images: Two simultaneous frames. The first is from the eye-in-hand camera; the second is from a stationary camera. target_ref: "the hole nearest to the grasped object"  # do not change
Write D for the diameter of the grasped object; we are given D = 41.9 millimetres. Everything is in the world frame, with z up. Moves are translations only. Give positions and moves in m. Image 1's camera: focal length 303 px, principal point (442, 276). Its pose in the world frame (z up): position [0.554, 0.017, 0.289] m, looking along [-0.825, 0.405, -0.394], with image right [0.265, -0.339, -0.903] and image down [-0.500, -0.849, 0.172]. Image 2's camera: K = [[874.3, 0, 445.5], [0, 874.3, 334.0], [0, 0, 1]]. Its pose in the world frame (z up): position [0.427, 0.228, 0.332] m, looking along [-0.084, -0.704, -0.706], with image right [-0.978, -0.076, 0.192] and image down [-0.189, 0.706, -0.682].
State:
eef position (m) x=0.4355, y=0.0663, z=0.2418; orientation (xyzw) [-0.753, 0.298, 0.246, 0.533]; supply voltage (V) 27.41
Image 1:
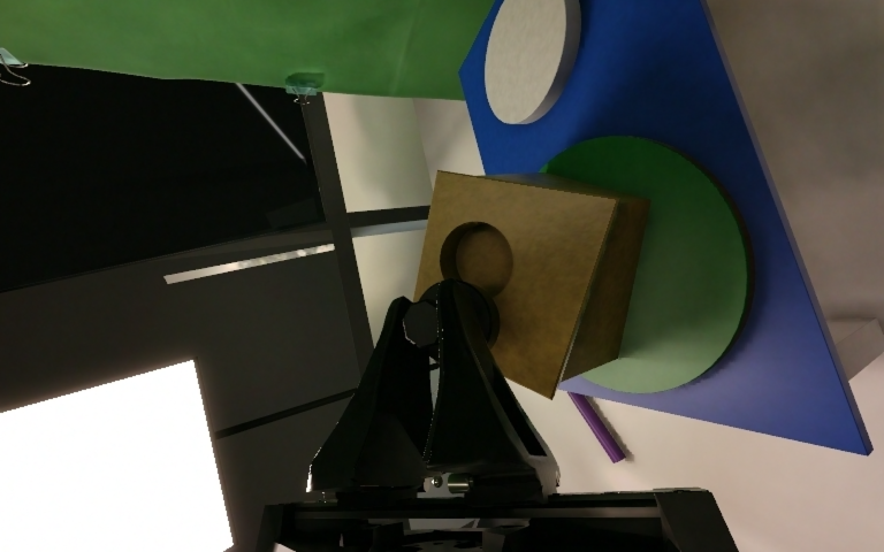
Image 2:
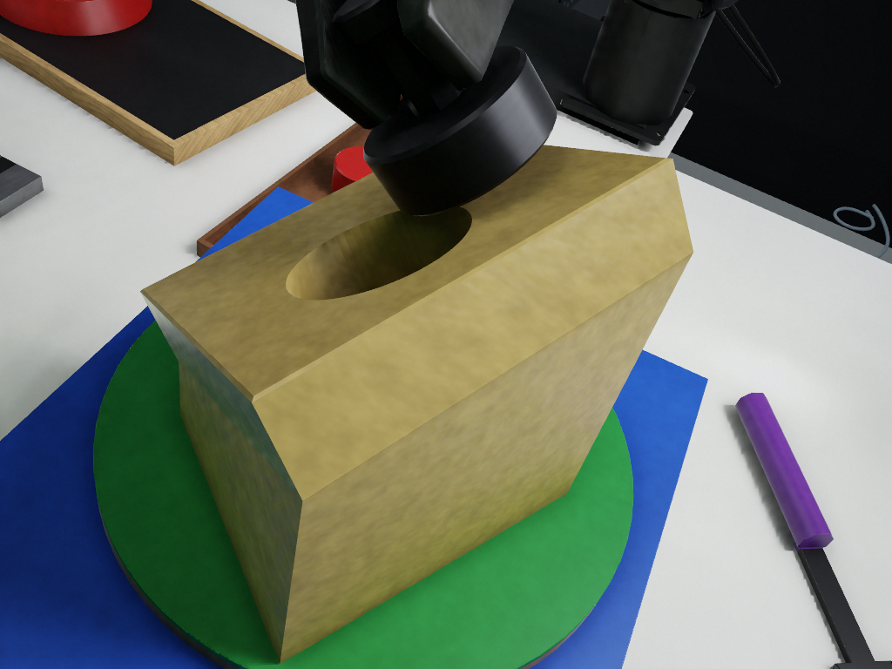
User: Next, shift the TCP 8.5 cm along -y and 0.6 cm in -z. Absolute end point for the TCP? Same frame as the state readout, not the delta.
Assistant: x=0.4355, y=-0.0187, z=0.2358
